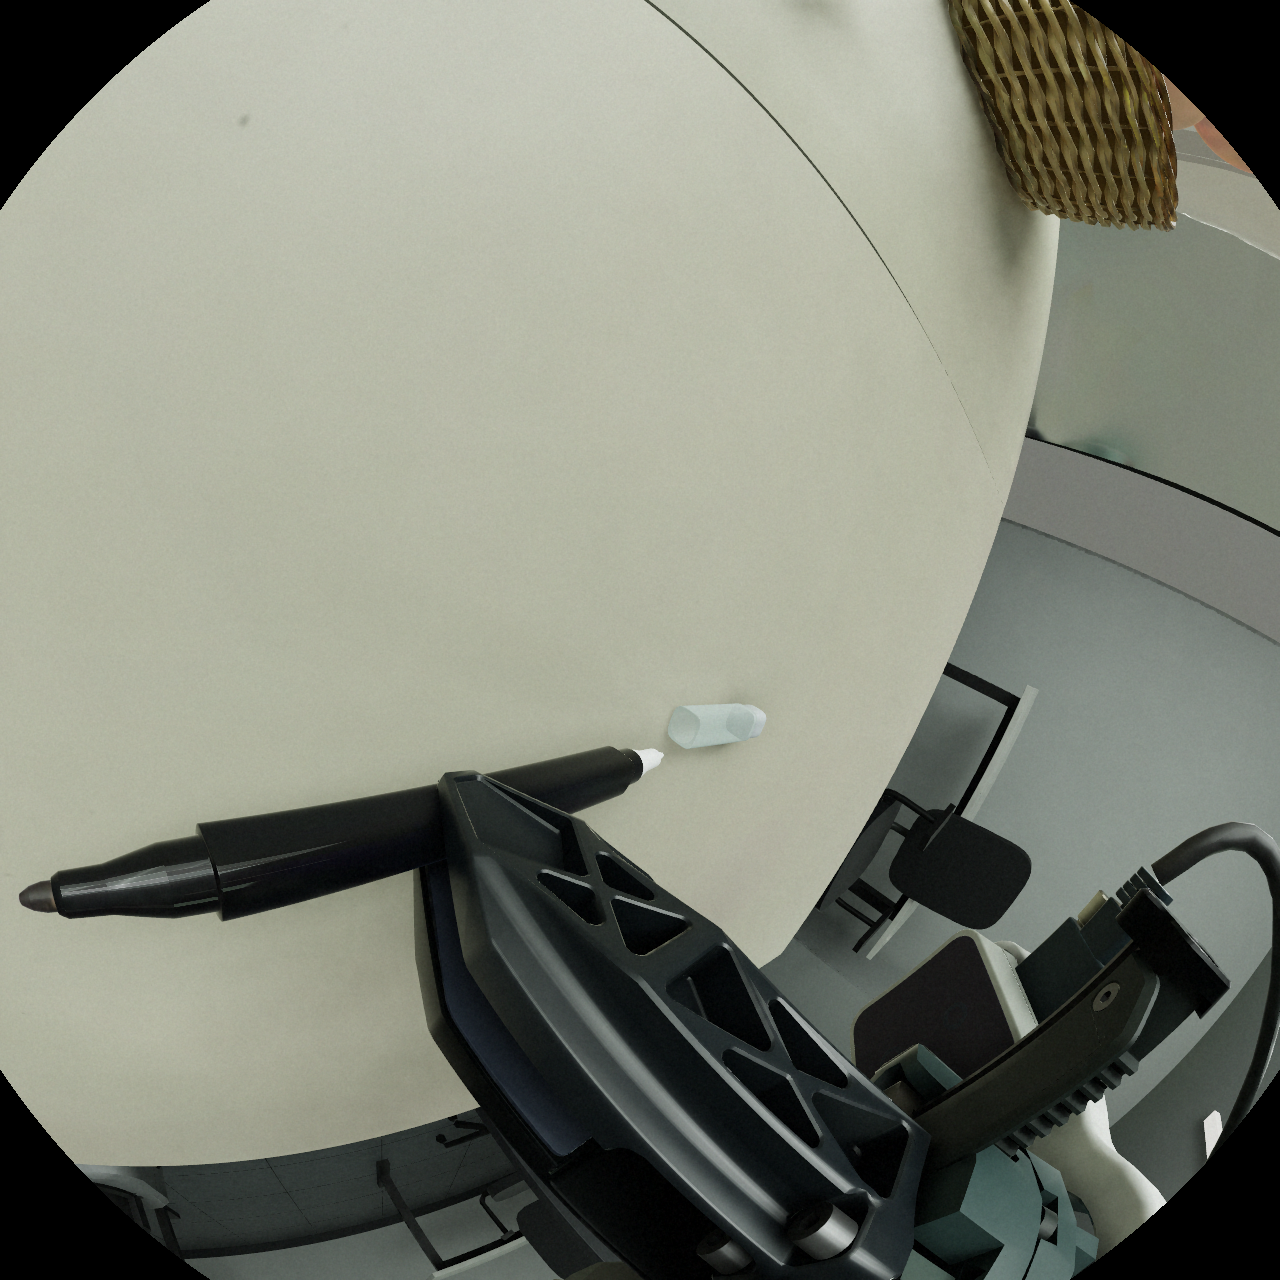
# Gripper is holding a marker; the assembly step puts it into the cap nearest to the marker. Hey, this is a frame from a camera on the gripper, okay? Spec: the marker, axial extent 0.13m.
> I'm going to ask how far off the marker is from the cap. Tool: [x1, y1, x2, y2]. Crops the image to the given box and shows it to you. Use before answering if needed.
[530, 650, 720, 840]
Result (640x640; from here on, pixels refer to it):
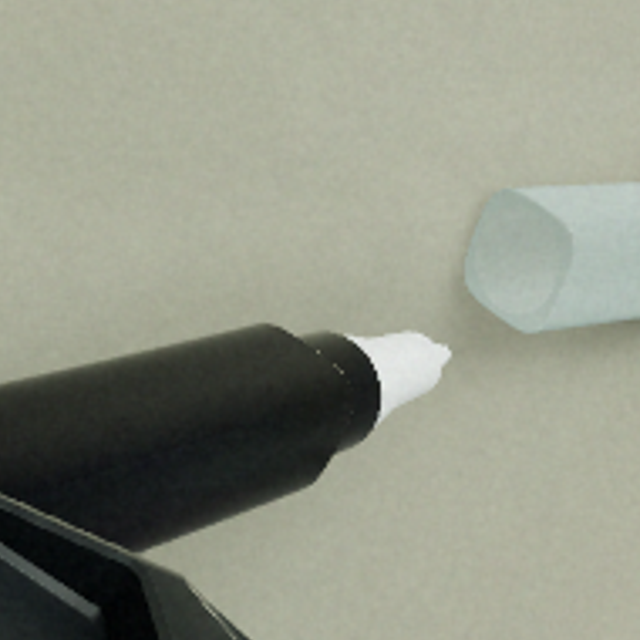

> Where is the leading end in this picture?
(445, 352)

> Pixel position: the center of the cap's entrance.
(516, 260)

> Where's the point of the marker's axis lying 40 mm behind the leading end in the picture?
(123, 455)

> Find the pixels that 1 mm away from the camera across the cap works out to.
9.2

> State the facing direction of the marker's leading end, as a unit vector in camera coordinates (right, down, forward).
[0.49, 0.04, 0.87]

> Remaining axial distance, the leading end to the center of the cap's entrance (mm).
10 mm

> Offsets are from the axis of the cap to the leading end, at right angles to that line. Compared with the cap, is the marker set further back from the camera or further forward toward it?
Further forward

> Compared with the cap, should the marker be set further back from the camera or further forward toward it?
Further back

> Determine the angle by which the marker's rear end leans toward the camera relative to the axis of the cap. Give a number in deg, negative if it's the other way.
16.6

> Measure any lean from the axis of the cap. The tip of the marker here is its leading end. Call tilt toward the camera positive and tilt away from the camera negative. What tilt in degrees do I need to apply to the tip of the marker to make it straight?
+16.6°
